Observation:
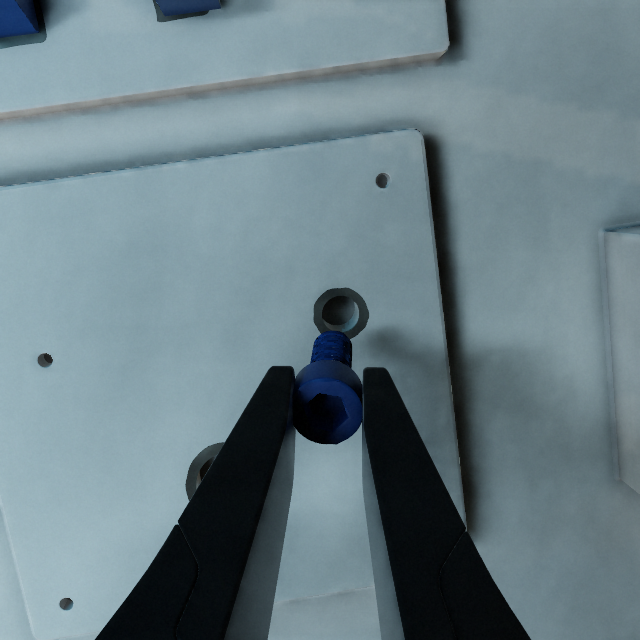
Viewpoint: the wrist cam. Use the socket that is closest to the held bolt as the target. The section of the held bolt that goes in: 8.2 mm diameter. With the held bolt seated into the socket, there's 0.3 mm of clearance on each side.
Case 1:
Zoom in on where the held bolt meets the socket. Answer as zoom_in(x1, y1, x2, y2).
zoom_in(250, 250, 440, 440)
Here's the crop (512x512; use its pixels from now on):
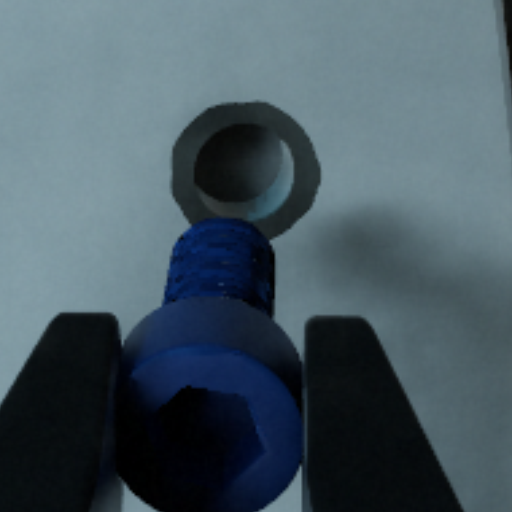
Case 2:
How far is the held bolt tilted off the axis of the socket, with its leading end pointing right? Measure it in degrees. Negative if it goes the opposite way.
7
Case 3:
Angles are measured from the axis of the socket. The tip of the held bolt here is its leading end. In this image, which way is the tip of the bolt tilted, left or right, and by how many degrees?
Right, 7 degrees
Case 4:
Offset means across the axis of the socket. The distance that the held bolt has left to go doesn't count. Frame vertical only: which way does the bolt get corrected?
Toward the top
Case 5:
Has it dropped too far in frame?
Yes
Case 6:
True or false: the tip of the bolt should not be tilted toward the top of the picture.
True
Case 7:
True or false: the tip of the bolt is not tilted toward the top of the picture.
False
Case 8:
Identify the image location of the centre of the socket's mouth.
(244, 173)
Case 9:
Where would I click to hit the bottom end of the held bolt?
(222, 263)
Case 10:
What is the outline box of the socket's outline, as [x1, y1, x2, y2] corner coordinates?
[193, 122, 295, 223]
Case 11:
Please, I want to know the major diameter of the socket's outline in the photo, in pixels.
102
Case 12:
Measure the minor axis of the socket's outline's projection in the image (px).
99
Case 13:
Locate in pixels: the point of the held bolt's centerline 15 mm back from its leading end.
(214, 345)
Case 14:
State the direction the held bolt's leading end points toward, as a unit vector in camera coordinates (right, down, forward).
[0.06, -0.34, 0.94]
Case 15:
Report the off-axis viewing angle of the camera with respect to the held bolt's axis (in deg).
22
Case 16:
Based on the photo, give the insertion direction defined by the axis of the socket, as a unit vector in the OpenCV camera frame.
[-0.06, -0.17, 0.98]
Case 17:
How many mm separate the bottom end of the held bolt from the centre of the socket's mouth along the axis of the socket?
Hard to tell when looking along the axis: about 8 to 24 mm. A look from the side would help.
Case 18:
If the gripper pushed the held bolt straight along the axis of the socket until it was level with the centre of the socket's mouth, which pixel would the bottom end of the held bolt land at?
(207, 221)
